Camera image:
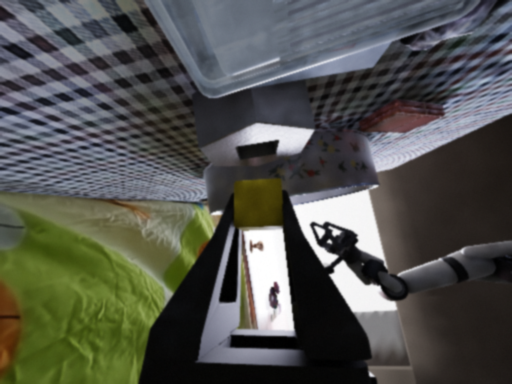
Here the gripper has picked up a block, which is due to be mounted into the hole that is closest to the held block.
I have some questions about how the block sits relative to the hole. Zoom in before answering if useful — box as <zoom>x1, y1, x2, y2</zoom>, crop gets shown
<zoom>160, 100, 340, 280</zoom>
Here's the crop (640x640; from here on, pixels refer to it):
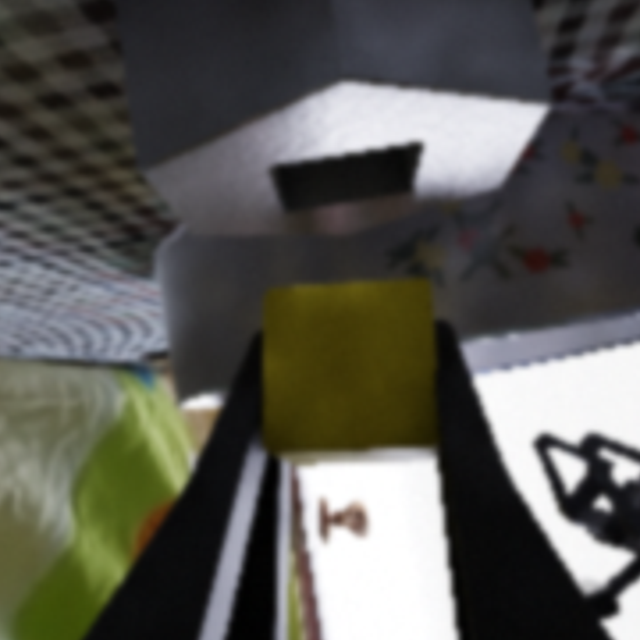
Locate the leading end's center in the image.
(353,305)
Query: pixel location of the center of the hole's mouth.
(347,180)
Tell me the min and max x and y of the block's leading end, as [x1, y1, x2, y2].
[262, 274, 431, 330]
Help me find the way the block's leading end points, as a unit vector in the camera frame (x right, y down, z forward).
[-0.03, -0.96, 0.27]
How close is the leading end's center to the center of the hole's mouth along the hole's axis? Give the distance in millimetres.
30 mm
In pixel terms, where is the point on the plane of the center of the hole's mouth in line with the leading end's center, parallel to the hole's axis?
(327,149)
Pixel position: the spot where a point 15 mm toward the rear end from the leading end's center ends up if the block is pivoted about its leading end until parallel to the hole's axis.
(367,388)
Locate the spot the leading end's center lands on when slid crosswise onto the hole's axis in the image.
(370,317)
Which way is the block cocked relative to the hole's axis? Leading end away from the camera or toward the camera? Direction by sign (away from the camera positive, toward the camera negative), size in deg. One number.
9
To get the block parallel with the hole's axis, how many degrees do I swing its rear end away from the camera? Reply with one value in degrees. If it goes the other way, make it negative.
9
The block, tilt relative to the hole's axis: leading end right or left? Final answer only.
right
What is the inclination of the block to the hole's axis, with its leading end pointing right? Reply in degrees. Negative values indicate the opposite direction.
7
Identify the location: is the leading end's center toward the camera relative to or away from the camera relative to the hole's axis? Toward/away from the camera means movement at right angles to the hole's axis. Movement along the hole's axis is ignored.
toward
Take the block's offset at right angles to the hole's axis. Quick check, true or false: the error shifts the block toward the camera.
True
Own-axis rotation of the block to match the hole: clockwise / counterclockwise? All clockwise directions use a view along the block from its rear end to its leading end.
clockwise
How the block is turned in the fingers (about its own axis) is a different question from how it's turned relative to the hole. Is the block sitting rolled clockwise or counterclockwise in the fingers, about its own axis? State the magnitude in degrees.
0°
